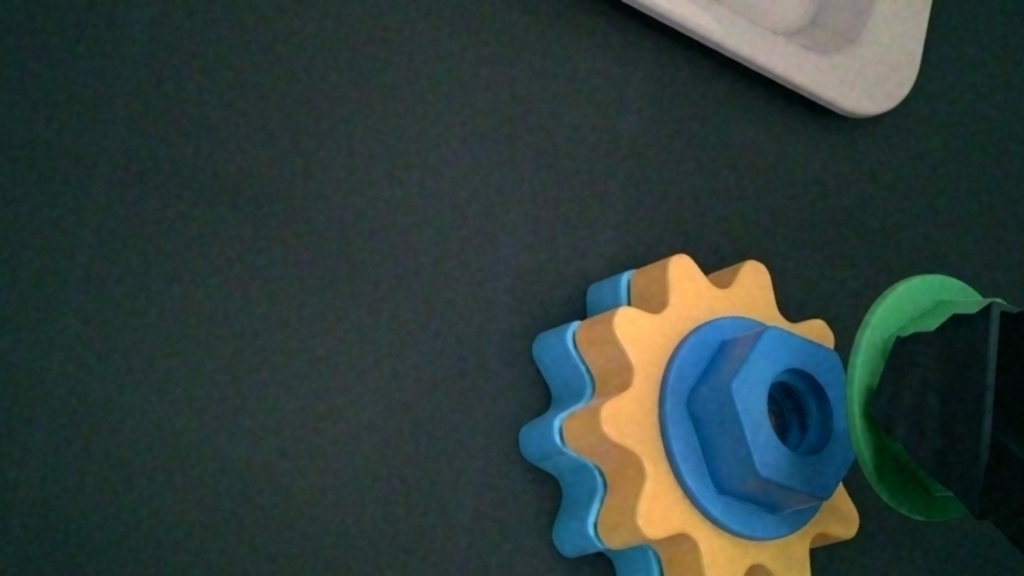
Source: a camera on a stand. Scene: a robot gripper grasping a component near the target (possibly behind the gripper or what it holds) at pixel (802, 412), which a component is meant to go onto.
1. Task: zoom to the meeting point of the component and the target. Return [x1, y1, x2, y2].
[614, 166, 1024, 576]
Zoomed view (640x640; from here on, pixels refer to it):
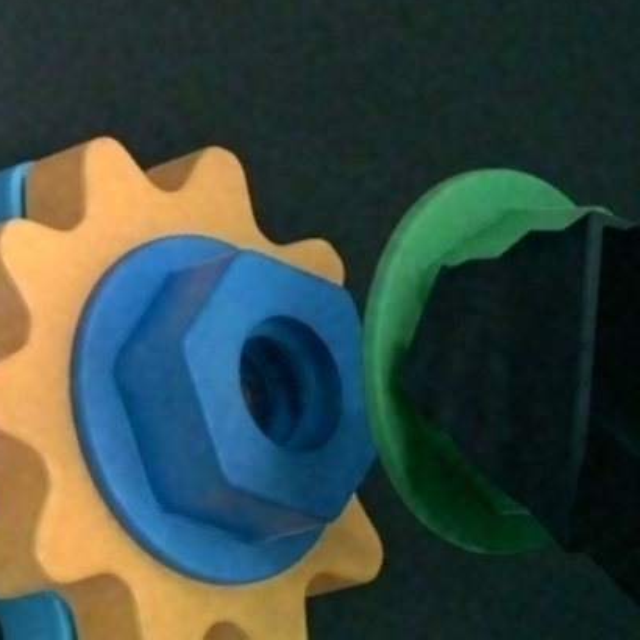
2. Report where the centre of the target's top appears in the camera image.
[293, 384]
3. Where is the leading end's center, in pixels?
[489, 361]
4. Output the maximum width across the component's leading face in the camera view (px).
383
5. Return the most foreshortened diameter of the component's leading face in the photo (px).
255
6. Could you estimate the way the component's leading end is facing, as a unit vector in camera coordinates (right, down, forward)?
[-0.64, 0.04, 0.77]
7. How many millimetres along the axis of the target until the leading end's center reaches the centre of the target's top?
23.6 mm
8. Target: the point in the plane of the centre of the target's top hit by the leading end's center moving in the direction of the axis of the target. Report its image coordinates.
[305, 413]
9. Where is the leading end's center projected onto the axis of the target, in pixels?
[476, 331]
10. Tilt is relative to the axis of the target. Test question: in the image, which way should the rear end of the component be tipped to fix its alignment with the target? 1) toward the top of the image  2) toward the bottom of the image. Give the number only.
1
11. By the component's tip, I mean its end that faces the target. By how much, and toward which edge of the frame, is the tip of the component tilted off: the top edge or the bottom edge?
11° toward the top edge
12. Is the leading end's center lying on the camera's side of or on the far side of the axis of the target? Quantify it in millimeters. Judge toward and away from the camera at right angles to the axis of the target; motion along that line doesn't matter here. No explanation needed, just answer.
0.4 mm to the far side
